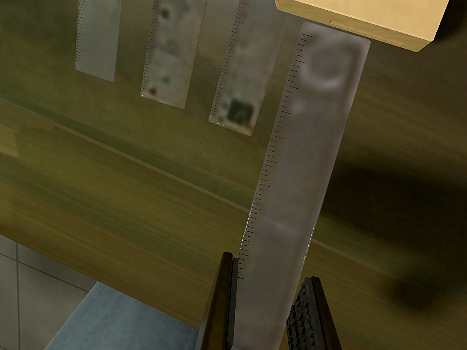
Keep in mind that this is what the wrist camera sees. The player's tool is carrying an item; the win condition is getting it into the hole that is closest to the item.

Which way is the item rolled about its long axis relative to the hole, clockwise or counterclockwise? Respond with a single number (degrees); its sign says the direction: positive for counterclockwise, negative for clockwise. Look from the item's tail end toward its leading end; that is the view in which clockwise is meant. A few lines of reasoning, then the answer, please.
Across its leading end, its midline runs from (304, 20) to (370, 39)
Matched to the hole, that would run from (303, 22) to (371, 38)
So it's rolled about 11° clockwise
Answer: -11
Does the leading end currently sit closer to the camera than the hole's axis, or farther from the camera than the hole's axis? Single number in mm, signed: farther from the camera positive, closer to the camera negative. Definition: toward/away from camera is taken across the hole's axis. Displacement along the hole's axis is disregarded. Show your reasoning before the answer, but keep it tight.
Leading end at (337, 30), hole at (366, 32)
Gap along the axis ≈ 4.8 mm
Pushed straight in, it lands at (341, 17)
Its miss has a component of 7.3 px closer to the camera
Scale that way ≈ 0.63 px/mm
Offset = 7.3 / 0.63 = 11.6 mm
Answer: -11.6
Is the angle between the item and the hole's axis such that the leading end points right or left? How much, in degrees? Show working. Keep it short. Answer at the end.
Leading end at (337, 30)
50 mm back along its center line: (300, 156)
If it were straight, that would be at (293, 153)
The difference has a component of 8.1 px right
At about 2.53 px/mm, that's 8.1 / 2.53 = 3.2 mm
Its tail end leans asin(3.2 / 50) = 4° that way, so its leading end points left
Answer: Left, 4°
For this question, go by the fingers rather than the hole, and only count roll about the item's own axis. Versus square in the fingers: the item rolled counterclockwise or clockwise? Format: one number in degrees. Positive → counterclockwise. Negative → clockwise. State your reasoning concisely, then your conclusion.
Across its leading end, its midline runs from (304, 20) to (370, 39)
Square in the fingers, that would run from (304, 20) to (370, 39)
So it's rolled about 0°
Answer: 0
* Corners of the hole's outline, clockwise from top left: (329, 20), (405, 43), (402, 45), (329, 23)
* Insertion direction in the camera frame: [0.32, -0.94, -0.15]
